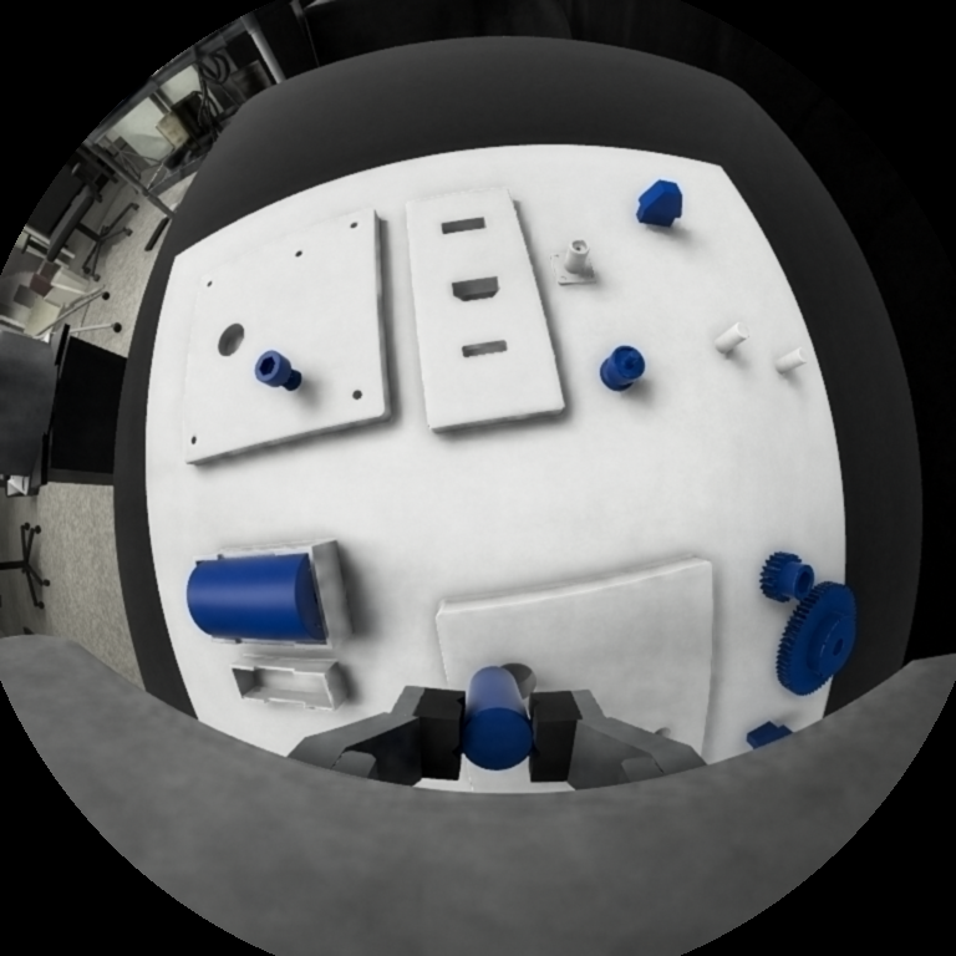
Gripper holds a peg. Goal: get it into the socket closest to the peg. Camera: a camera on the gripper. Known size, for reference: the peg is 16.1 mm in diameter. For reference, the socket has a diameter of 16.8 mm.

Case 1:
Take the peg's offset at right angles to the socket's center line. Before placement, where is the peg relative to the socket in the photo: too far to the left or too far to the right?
It's too far to the left.
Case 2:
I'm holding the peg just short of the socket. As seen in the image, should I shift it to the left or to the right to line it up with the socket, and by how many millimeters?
To the right, 7 mm
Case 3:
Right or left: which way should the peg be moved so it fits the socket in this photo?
right
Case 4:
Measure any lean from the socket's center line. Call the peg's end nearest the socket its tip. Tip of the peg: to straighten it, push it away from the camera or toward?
Toward
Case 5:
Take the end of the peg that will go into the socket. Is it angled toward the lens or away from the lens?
Away from the lens
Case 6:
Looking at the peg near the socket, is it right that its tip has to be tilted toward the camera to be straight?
Yes
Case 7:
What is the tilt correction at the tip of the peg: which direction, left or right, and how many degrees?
Right, 2°
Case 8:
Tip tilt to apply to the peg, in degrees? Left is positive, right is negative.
-2°
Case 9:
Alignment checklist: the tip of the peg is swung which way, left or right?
left
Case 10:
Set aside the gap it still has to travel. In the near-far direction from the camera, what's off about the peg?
It's too near the camera.
